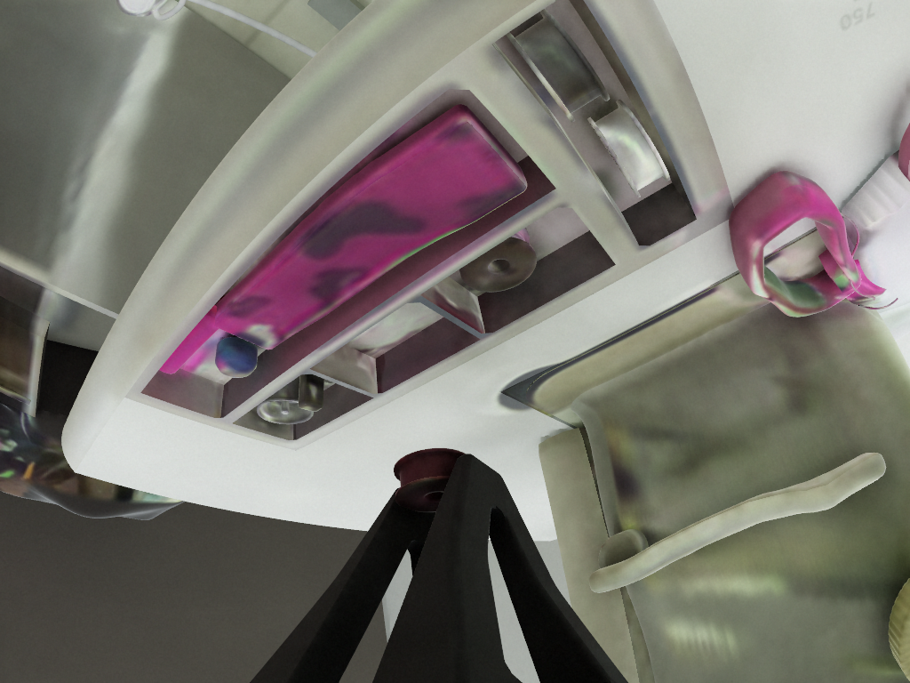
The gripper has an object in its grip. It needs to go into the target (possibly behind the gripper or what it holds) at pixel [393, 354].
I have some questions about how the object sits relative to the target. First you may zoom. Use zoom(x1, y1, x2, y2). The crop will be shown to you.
zoom(160, 190, 580, 610)
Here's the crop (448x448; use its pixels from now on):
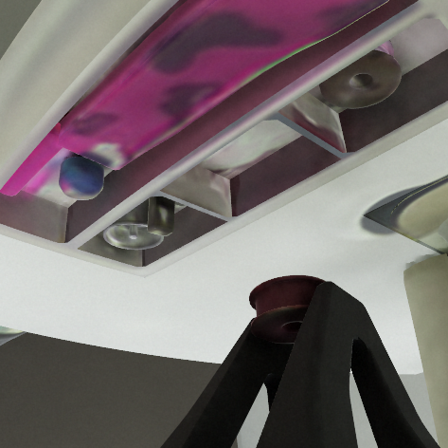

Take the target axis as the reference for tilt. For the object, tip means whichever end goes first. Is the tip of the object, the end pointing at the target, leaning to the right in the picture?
Yes

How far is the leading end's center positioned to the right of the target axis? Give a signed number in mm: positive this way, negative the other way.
7.5

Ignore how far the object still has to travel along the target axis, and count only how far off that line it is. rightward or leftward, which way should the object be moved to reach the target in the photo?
leftward

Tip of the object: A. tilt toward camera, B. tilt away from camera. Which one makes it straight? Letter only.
A
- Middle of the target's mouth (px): (248, 175)
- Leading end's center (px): (291, 296)
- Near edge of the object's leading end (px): (289, 275)
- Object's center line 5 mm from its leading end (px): (293, 314)
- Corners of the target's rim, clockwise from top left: (158, 190), (270, 115), (342, 159), (232, 219)
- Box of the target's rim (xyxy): [158, 115, 342, 219]
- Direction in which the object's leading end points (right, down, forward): [-0.12, -0.73, 0.67]
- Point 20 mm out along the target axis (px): (254, 240)
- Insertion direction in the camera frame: [-0.14, -0.83, 0.54]
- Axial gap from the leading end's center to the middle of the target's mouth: 36.1 mm
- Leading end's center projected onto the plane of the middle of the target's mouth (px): (275, 172)
